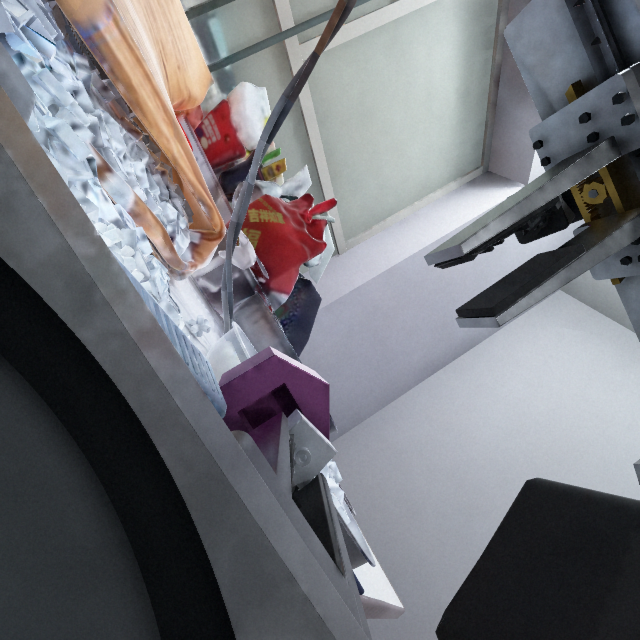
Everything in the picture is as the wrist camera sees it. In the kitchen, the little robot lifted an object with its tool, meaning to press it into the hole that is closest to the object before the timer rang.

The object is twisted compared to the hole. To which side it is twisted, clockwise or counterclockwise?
Counterclockwise
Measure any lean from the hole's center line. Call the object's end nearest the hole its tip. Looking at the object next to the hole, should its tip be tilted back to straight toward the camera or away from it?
Its tip should be tilted back toward the camera.
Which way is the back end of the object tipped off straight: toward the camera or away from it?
The back end is tipped toward the camera.
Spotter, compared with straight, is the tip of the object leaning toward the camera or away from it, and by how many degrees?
Away from the camera, 2°
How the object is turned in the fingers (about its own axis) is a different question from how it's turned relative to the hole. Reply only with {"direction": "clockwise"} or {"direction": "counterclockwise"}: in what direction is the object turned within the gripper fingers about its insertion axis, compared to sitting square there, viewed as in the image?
{"direction": "counterclockwise"}
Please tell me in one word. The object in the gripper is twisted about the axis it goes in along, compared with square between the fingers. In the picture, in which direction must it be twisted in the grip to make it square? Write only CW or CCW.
CW
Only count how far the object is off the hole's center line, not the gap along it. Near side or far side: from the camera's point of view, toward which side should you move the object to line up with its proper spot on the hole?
Near side
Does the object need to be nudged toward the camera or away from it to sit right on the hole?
Toward it
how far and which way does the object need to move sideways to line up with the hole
4.9 mm left
